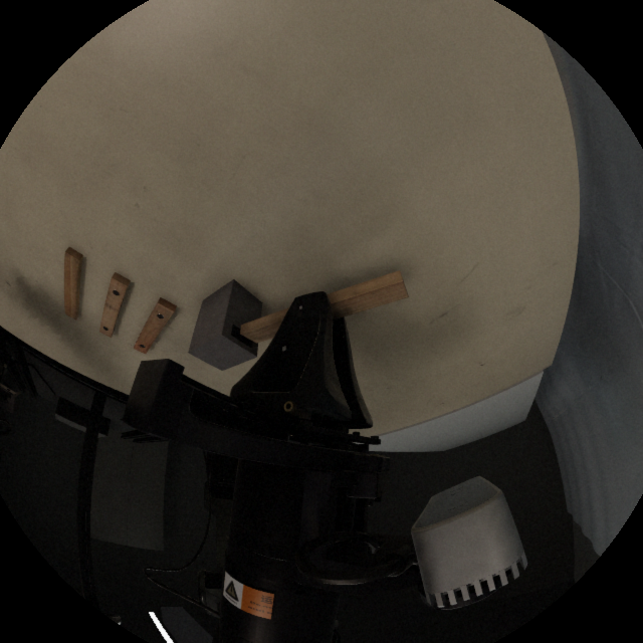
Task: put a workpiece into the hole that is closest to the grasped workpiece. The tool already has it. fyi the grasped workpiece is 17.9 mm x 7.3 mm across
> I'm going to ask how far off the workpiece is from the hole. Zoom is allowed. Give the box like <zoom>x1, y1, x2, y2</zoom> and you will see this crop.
<zoom>190, 290, 300, 400</zoom>
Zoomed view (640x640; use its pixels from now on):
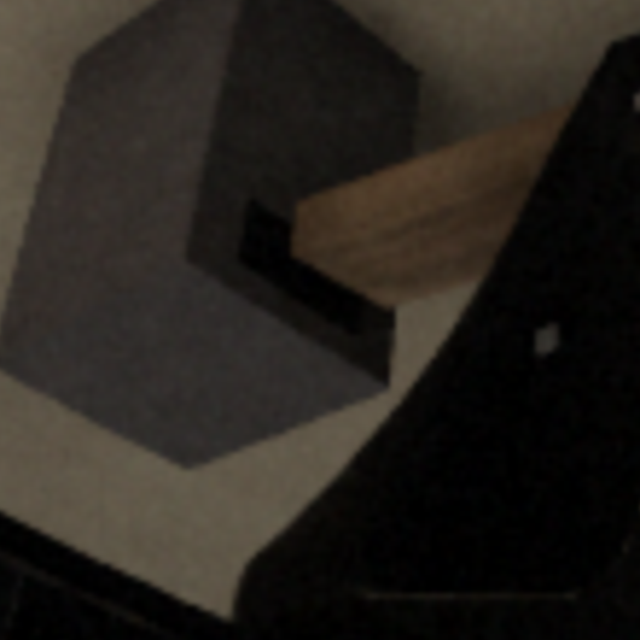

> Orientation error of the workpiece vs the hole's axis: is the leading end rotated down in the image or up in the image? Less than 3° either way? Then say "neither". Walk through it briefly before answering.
Leading end at x=341, y=257
20 mm back along its center line: x=471, y=213
If it were straight, that would be at x=464, y=198
The difference has a component of 17.1 px down in the image
At about 8.76 px/mm, that's 17.1 / 8.76 = 2.0 mm
Its back end leans asin(2.0 / 20) = 6° that way, so its leading end points up in the image
So: Up

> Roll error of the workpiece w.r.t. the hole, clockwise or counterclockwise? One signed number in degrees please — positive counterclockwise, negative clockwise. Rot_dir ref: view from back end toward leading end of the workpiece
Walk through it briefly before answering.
Across its leading end, its midline runs from x=339, y=284 to x=343, y=230
Matched to the hole, that would run from x=337, y=282 to x=346, y=232
So it's rolled about 7° counterclockwise
So: +7

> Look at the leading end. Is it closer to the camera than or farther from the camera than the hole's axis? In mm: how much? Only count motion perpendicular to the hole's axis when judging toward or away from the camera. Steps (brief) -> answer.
Leading end at x=341, y=257, hole at x=304, y=268
Gap along the axis ≈ 1.8 mm
Pushed straight in, it lands at x=331, y=262
Its miss has a component of 27.7 px farther from the camera
Scale that way ≈ 5.2 px/mm
Offset = 27.7 / 5.2 = 5.3 mm
So: Farther, 5.3 mm

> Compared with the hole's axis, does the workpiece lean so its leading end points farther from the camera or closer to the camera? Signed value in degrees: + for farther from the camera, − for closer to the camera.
-1

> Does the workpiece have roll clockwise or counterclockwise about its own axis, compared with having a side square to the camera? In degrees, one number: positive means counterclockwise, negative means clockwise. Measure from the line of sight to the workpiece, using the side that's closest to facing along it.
-34

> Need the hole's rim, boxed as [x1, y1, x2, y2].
[237, 195, 364, 338]

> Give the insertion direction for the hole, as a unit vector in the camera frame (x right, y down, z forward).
[-0.85, 0.36, 0.38]

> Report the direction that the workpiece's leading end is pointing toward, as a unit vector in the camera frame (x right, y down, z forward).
[-0.89, 0.27, 0.36]
